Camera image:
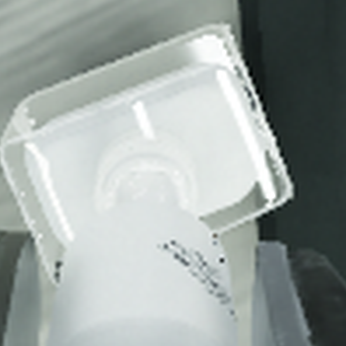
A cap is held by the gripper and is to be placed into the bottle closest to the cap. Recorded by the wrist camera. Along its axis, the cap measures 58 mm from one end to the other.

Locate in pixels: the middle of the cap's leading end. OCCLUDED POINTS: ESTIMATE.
(146, 200)
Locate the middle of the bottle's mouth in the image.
(146, 201)
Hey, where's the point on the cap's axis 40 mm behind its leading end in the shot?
(143, 331)
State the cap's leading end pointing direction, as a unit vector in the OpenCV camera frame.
[-0.03, -0.15, 0.99]
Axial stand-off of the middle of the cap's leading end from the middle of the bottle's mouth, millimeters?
Unclear from nearly end-on: probably 0 to 13 mm. A look from the side would settle it.
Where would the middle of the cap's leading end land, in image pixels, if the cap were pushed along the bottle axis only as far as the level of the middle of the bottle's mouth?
(146, 184)
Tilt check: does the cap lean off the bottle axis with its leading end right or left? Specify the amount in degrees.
right, 1 degree
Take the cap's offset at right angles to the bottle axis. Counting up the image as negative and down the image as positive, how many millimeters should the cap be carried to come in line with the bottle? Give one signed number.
+2.0 mm
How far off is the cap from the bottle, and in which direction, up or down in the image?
2.0 mm up
